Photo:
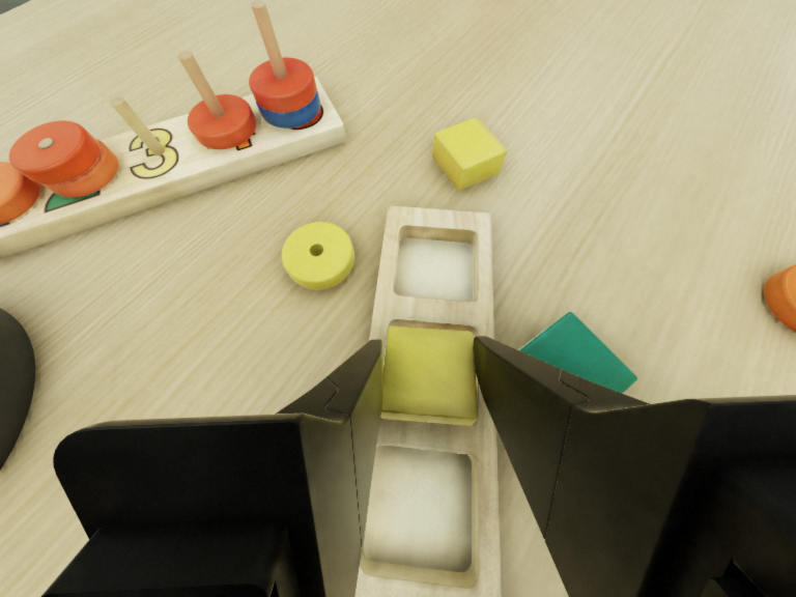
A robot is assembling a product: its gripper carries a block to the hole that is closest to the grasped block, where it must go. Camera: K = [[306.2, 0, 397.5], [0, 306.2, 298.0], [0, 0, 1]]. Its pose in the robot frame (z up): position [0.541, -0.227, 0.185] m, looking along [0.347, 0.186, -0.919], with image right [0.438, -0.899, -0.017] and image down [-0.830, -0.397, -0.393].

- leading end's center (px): (426,378)
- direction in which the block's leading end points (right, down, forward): [-0.01, 0.56, 0.83]
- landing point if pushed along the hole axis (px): (424,382)
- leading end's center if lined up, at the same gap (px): (432,361)
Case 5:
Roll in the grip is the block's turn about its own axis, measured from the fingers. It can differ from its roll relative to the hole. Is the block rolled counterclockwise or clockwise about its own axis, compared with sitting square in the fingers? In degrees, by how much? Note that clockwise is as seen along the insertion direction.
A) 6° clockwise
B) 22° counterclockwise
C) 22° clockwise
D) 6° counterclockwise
A
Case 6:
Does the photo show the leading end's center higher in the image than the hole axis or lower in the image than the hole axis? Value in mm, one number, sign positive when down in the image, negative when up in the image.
+6
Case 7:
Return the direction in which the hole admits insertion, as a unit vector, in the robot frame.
[0.00, 0.00, -1.00]
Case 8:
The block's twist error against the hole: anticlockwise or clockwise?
The twist error is anticlockwise.
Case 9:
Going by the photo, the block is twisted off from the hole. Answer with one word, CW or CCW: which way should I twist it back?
CW
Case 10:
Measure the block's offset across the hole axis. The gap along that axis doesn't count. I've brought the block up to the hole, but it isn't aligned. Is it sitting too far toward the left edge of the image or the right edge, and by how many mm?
The left edge, 2 mm
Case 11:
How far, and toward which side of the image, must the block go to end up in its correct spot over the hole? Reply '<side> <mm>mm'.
right 2mm
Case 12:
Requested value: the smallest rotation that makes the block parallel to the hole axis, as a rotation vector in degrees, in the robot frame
[4, -10, 0]
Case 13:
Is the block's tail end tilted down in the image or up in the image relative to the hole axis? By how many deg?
11° up
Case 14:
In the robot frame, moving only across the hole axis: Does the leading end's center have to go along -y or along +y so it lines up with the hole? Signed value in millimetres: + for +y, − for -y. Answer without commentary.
+1
